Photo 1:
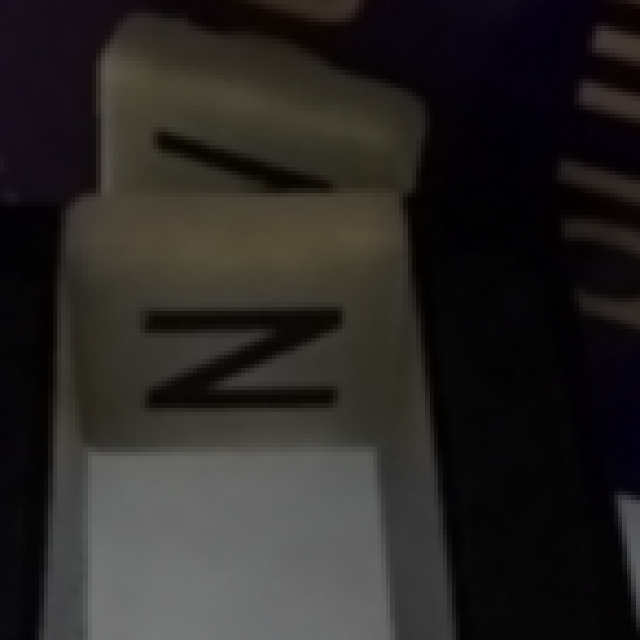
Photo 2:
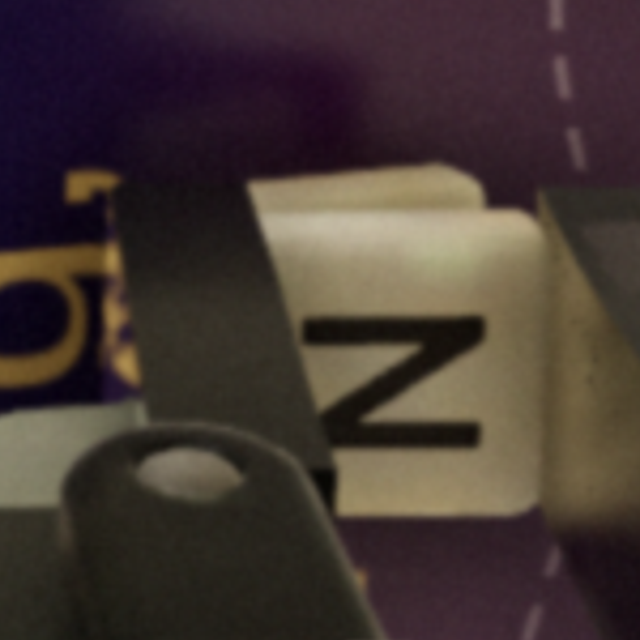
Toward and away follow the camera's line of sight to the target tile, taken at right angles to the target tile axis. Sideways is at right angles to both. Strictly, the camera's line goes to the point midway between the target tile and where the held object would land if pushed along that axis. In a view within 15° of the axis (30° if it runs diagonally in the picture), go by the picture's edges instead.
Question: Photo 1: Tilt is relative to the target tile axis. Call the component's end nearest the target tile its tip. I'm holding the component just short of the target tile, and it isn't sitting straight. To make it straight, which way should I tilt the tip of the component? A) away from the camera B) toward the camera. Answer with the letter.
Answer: B
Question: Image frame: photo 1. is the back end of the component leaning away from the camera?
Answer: no
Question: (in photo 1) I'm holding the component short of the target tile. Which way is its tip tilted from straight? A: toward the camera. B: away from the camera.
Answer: B
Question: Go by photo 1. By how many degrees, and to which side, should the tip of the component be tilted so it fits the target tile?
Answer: 20° to the right
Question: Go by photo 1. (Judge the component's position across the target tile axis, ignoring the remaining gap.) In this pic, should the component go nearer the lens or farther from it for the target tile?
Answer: Nearer
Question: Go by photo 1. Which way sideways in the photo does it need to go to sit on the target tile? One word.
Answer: left
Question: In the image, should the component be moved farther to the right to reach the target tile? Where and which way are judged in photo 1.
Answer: No
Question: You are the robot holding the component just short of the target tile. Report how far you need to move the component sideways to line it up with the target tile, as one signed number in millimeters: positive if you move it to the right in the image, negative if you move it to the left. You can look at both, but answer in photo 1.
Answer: -2 mm
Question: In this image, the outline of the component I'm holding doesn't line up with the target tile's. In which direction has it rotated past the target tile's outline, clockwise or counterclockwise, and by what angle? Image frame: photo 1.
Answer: Counterclockwise, 3°.
